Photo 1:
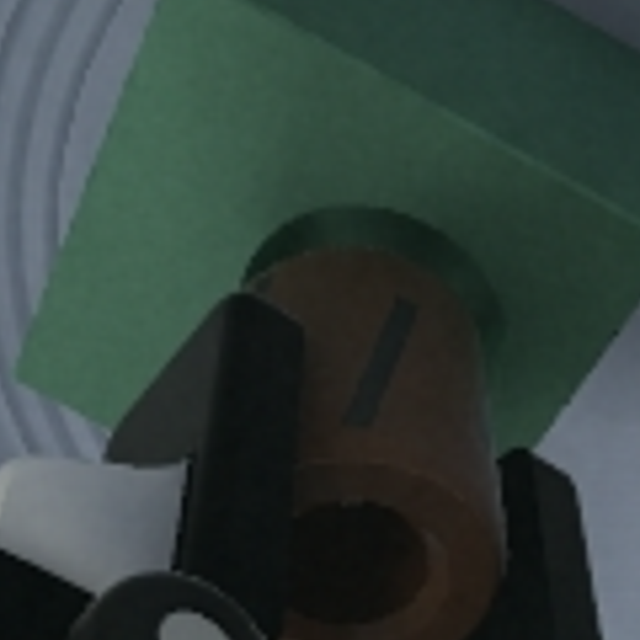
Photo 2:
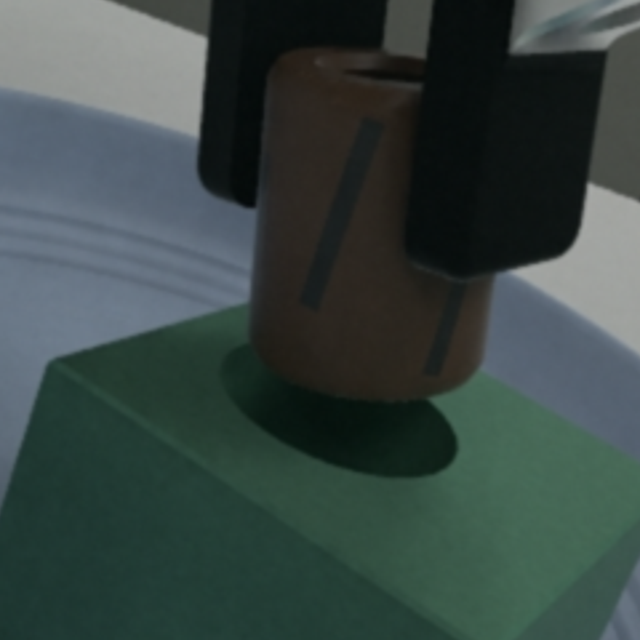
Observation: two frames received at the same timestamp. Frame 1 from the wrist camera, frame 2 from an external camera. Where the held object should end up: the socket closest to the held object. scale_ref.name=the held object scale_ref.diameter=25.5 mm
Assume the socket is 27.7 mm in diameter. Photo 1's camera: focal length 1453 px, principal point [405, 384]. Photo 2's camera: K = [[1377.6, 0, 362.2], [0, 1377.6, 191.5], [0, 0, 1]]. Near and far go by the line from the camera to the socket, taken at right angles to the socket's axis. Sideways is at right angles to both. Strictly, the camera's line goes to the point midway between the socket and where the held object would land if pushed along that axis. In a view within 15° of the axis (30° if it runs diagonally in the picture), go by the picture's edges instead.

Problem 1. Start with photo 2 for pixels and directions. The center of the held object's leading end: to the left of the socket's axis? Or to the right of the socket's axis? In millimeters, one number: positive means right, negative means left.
1

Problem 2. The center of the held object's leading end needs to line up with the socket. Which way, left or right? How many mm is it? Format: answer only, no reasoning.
Left, 1 mm

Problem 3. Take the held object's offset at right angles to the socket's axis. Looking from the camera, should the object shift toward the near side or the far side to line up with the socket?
Far side

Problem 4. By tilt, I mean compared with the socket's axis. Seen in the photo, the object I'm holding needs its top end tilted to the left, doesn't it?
No
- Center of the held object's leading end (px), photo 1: [348, 352]
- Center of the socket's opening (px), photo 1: [370, 328]
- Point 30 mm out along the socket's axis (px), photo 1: [284, 513]
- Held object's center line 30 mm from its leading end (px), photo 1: [347, 565]
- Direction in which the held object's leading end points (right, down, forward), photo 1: [-0.03, -0.58, 0.81]
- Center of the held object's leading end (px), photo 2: [364, 357]
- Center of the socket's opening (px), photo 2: [340, 404]
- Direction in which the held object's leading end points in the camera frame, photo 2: [-0.10, 0.96, 0.25]
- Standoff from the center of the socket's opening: 7 mm
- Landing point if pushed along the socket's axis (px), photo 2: [342, 412]
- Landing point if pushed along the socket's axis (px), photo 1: [365, 315]

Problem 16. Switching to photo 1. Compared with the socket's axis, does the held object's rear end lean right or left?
Right
